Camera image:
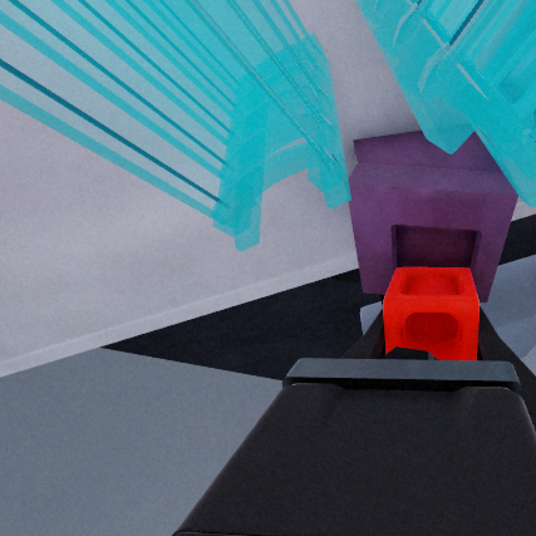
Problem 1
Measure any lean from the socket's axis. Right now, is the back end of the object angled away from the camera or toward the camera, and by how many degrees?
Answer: Toward the camera, 23 degrees
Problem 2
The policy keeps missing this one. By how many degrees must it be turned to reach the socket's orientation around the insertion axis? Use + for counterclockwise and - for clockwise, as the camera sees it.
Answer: -4°
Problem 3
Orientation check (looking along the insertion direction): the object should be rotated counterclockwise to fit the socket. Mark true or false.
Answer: False
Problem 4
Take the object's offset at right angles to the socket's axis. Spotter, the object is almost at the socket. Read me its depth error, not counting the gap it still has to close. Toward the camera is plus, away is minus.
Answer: -23.0 mm
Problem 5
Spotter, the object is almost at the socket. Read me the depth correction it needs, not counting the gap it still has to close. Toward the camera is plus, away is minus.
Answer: +23.0 mm
